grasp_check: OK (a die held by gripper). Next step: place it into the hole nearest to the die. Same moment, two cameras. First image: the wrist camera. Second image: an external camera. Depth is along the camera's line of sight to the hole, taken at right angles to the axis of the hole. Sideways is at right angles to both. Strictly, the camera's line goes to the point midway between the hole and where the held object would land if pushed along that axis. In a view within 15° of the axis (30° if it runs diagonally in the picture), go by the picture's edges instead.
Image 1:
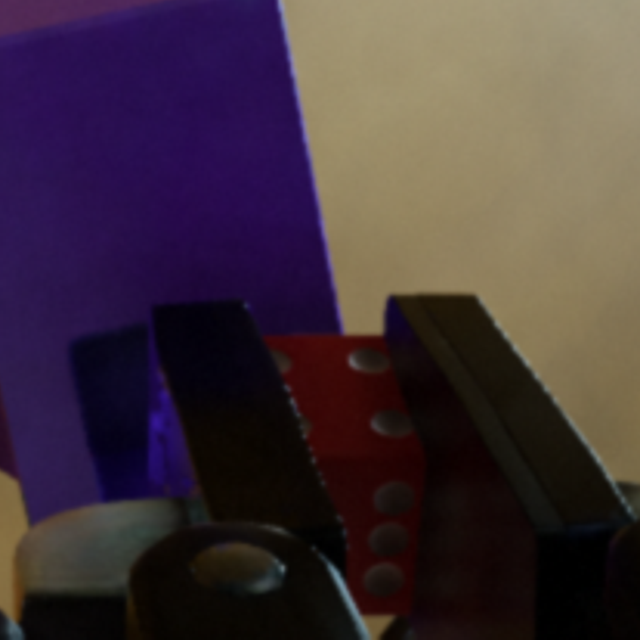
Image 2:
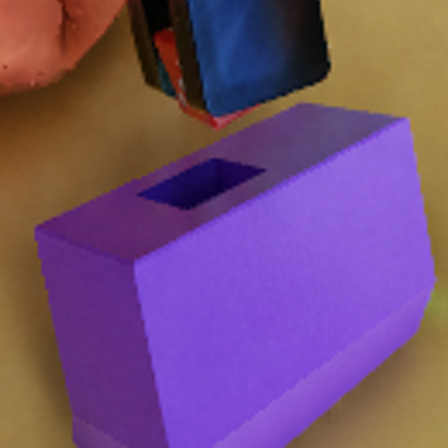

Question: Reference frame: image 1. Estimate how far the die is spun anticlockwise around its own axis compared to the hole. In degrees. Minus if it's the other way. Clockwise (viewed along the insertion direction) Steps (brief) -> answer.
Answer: Across its leading end, its midline runs from (202, 410) to (392, 409)
Matched to the hole, that would run from (203, 428) to (392, 391)
So it's rolled about 13° clockwise
=> -13
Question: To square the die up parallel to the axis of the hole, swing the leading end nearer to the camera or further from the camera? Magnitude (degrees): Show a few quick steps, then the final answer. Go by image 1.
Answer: If it were straight, the die would be seen about 28° from end-on
It's seen about 39° from end-on
Its rear end leans 39 - 28 = 11° further from the camera, so its leading end points nearer to the camera
=> Further, 11 deg
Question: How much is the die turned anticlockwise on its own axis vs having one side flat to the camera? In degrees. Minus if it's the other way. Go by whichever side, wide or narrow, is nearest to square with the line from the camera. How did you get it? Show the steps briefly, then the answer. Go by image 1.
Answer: Across its leading end, its midline runs from (202, 410) to (392, 409)
Square to the camera, that would run from (205, 435) to (390, 384)
So it's rolled about 19° clockwise
=> -19
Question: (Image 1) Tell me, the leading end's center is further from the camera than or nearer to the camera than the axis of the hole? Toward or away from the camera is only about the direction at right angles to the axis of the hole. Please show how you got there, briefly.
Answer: Image 1: leading end at (297, 410), hole at (174, 405)
Image 2: leading end at (239, 99), hole at (201, 182)
Let g be the gap along the axis, d the offset away from image 1's camera, and s the offset to the right in image 1
s ≈ 9.0 mm
In image 1 it looks 3.0 mm out along the axis: 0.45 g + 0.89 d - 0.05 s = 3.0
In image 2 it looks 11.0 mm out along the axis: 0.94 g - 0.22 d - 0.26 s = 11.0
Solving: g = 13.5 mm, d = -2.9 mm
=> Nearer
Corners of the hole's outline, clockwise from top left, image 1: (64, 339), (249, 299), (283, 469), (101, 508)
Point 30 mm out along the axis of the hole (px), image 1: (235, 597)
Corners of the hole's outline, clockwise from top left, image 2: (133, 195), (213, 157), (268, 169), (188, 211)
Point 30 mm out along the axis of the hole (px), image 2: (168, 6)
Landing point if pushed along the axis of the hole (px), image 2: (254, 179)
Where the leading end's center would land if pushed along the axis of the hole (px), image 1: (265, 336)
